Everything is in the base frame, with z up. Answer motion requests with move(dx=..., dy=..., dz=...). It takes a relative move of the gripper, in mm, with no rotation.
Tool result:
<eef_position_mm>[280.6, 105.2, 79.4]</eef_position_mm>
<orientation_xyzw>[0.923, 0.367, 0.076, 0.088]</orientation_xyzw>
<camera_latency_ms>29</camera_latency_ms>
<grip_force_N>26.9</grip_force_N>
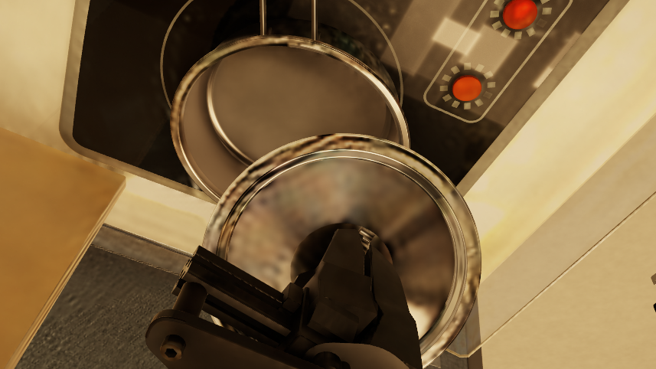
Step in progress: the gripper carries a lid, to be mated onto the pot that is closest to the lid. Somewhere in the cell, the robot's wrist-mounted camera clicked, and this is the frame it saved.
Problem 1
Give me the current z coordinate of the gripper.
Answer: 79.4 mm
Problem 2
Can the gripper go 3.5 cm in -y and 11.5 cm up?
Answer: move(dx=0.0, dy=-35.0, dz=115.0)
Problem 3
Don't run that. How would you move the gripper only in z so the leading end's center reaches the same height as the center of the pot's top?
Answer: move(dx=0.0, dy=0.0, dz=-44.1)
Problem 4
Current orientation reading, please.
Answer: [0.923, 0.367, 0.076, 0.088]
